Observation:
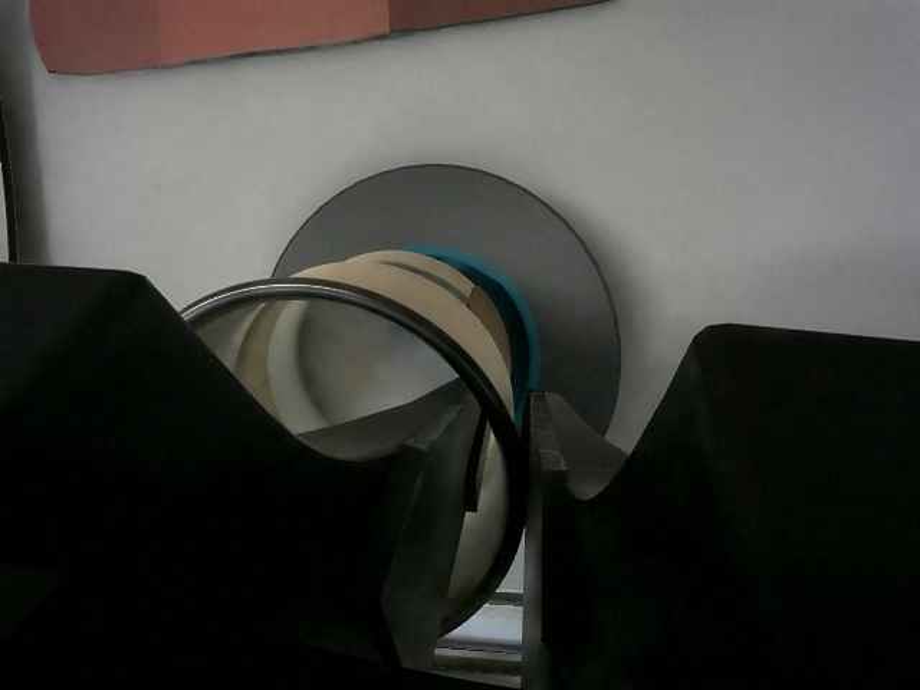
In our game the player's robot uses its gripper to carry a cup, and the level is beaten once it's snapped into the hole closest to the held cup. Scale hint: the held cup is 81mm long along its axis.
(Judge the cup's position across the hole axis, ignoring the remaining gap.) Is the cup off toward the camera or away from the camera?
away from the camera
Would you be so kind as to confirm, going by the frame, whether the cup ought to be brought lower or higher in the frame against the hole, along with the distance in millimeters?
Lower, 2.2 mm
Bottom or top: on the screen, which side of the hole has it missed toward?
top
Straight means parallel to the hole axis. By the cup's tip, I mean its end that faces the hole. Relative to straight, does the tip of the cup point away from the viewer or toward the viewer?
away
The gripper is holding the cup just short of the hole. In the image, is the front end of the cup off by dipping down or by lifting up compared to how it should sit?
up
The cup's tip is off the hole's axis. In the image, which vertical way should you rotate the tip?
Down
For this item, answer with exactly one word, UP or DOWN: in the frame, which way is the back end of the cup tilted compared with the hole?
DOWN
